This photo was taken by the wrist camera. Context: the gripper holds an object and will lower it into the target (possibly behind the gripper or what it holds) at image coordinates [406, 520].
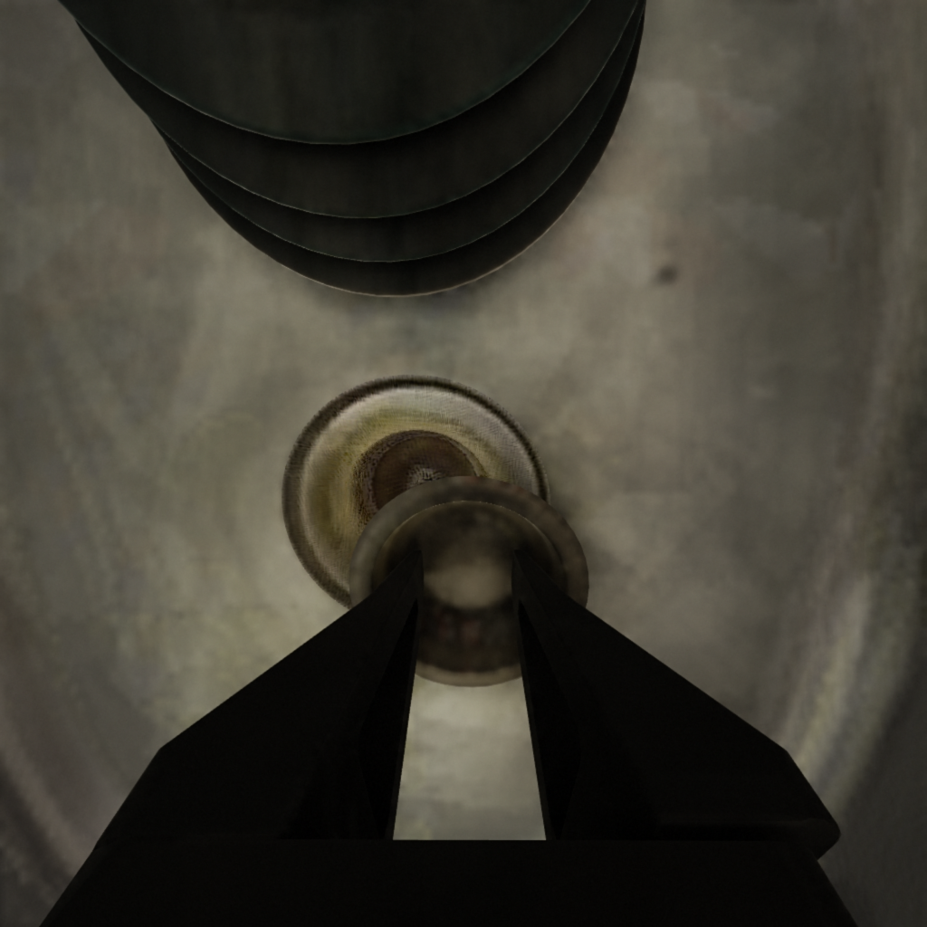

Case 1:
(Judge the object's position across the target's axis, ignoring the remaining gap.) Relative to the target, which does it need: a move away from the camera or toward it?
toward

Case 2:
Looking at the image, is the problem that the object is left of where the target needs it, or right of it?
It's right of it.

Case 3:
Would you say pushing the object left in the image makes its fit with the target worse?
No

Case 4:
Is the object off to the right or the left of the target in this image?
The right

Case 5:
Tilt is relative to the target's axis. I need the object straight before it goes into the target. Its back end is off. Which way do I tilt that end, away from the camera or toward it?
Toward the camera.

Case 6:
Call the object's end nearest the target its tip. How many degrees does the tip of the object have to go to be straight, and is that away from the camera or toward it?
2°, away from the camera
